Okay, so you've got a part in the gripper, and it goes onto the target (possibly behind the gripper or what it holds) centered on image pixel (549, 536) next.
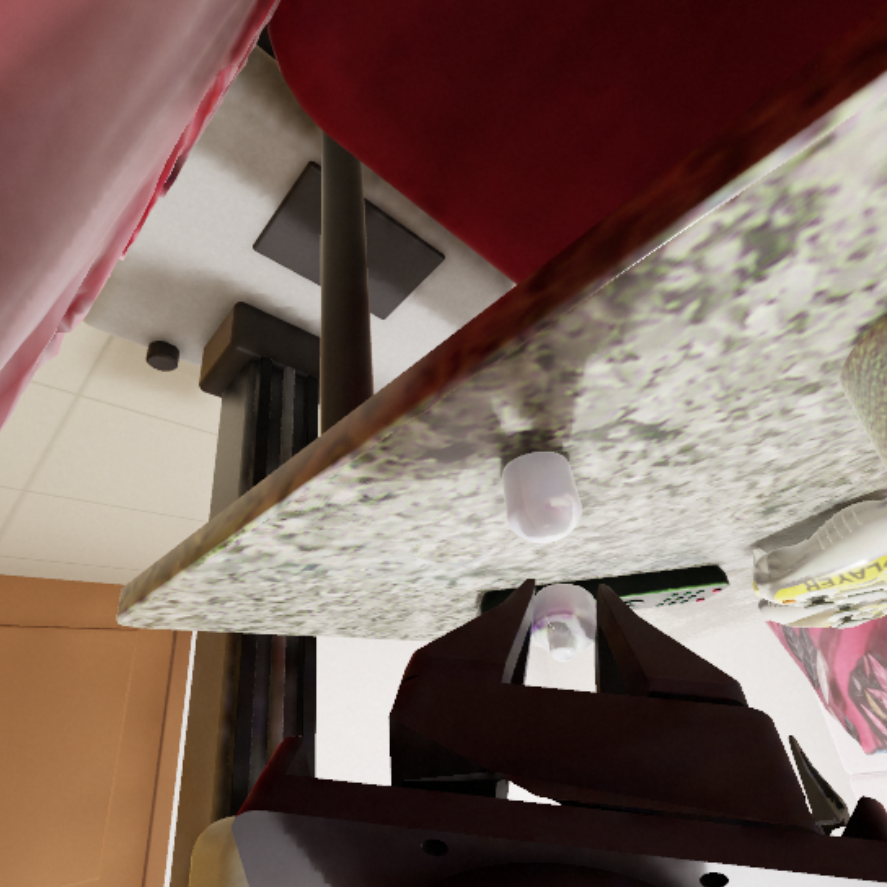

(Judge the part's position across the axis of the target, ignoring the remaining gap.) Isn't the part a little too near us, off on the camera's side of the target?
Yes
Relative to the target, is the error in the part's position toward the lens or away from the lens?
Toward the lens
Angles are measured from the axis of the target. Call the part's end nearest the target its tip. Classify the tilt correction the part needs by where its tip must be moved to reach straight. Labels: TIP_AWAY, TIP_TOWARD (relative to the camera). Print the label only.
TIP_TOWARD
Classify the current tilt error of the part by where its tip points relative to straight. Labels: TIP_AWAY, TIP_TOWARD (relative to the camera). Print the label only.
TIP_AWAY
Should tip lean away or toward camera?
toward
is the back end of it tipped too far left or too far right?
left
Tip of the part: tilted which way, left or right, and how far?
10° to the right
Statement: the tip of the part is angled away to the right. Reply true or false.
true
